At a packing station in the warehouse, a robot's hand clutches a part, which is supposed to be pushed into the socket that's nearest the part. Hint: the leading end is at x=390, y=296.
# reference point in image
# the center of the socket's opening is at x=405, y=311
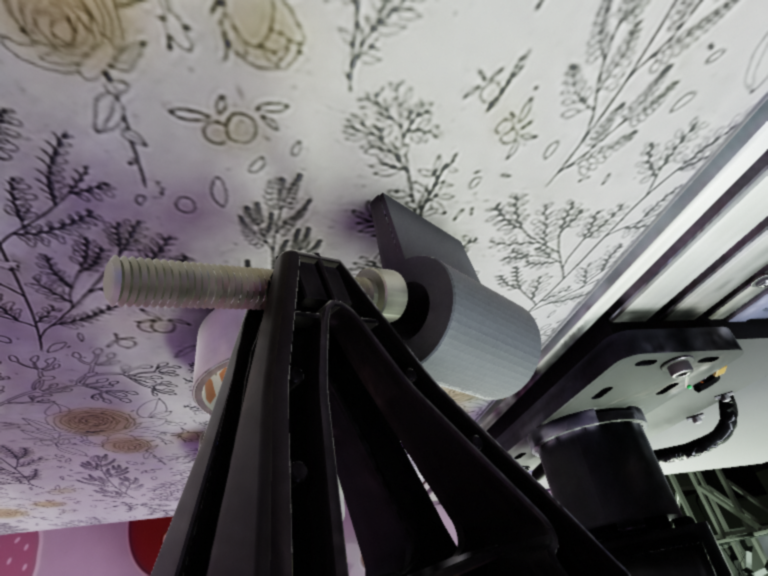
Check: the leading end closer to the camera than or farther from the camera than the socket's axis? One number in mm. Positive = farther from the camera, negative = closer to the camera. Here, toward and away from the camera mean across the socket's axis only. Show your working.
Leading end at x=390, y=296, socket at x=405, y=311
Gap along the axis ≈ 4.4 mm
Pushed straight in, it lands at x=402, y=301
Its miss has a component of 6.8 px farther from the camera
Scale that way ≈ 2.63 px/mm
Offset = 6.8 / 2.63 = 2.6 mm
=> 2.6
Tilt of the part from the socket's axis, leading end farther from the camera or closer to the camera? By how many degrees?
7 deg farther
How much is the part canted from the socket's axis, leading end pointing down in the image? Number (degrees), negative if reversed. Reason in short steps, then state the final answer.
Leading end at x=390, y=296
50 mm back along its center line: x=191, y=284
If it were straight, that would be at x=199, y=212
The difference has a component of 68.9 px down in the image
At about 5.57 px/mm, that's 68.9 / 5.57 = 12.4 mm
Its rear end leans asin(12.4 / 50) = 14° that way, so its leading end points up in the image
=> -14
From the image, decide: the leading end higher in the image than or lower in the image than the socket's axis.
Higher
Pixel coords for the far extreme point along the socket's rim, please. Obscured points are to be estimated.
x=387, y=302
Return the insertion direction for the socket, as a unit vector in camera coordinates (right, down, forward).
[0.71, 0.32, 0.63]
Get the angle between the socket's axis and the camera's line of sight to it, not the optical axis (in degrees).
48
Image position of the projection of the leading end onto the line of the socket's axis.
x=393, y=306
